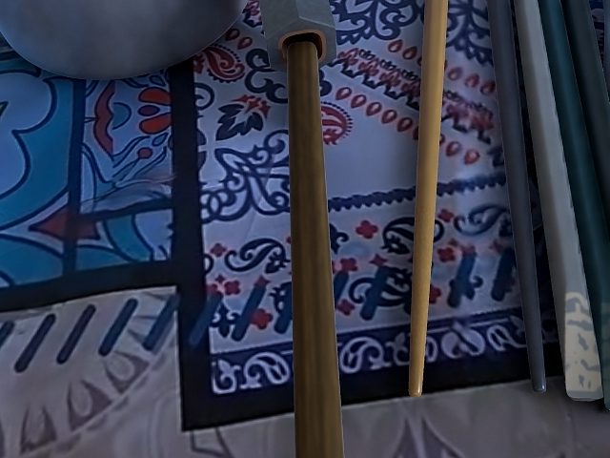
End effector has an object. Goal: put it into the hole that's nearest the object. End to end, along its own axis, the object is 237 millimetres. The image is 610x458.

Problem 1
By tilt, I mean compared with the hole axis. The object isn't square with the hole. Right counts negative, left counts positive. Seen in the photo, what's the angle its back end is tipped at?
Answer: 6°
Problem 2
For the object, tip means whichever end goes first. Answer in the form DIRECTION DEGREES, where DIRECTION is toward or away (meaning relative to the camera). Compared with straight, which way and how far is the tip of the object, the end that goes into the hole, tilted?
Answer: away 10
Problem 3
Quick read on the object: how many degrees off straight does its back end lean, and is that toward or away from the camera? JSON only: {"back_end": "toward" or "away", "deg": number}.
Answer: {"back_end": "toward", "deg": 10}
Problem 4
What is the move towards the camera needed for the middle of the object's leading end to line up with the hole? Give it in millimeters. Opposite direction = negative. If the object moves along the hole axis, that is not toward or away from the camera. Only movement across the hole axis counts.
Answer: 0.5
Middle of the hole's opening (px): [302, 49]
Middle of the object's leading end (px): [302, 52]
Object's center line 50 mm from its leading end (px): [309, 207]
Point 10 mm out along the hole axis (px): [309, 79]
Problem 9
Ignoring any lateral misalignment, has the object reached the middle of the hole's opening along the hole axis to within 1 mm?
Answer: Yes
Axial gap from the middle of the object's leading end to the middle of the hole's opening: 0.6 mm
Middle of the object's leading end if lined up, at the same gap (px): [302, 50]
